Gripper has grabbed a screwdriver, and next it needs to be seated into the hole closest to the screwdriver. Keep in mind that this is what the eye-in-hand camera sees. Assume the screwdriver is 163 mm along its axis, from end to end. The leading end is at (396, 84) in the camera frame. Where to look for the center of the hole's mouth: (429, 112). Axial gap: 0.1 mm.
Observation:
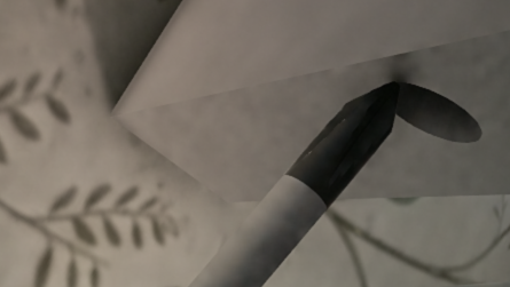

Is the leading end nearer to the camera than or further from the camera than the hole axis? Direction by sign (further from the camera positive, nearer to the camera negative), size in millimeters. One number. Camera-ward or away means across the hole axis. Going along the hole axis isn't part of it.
-2.7
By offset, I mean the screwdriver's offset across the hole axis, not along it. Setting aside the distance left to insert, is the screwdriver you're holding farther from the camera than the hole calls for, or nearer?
Nearer
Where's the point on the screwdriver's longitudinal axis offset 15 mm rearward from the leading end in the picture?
(302, 195)
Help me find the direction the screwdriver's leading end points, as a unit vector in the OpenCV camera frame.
[0.66, -0.72, 0.19]
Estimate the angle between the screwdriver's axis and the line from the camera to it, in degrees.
68°
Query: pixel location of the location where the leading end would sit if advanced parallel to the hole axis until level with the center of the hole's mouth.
(396, 83)
